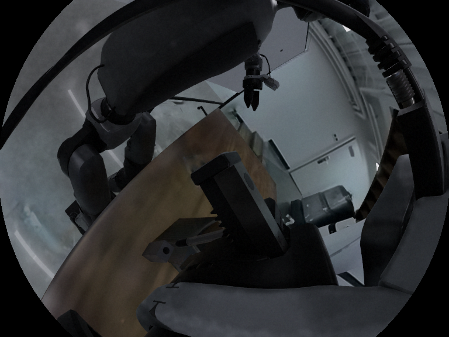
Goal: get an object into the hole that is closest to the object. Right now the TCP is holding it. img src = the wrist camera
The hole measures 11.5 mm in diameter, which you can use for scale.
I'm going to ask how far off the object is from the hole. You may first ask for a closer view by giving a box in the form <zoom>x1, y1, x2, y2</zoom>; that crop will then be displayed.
<zoom>140, 210, 240, 310</zoom>
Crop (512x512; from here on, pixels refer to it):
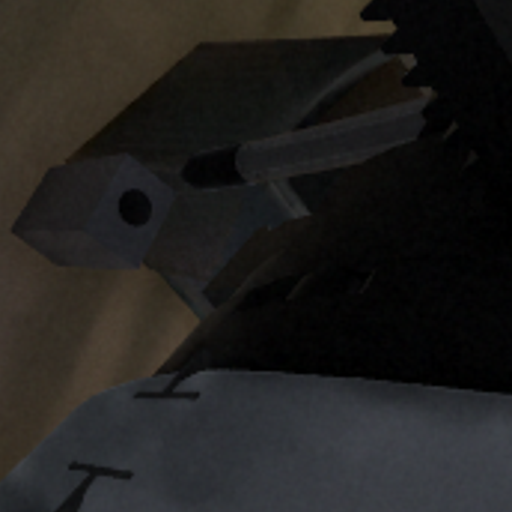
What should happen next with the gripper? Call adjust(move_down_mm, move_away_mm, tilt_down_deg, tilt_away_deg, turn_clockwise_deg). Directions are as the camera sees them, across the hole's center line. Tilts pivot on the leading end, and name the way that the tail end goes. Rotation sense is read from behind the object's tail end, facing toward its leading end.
adjust(7.5, 2.6, 0, 1, 0)
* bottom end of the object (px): (183, 175)
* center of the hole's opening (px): (135, 207)
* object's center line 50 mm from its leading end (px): (303, 151)
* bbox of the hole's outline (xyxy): [118, 188, 151, 226]
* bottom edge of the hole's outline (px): (138, 226)
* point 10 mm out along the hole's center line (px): (151, 206)
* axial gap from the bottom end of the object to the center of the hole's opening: 34 mm
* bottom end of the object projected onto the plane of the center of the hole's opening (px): (123, 184)
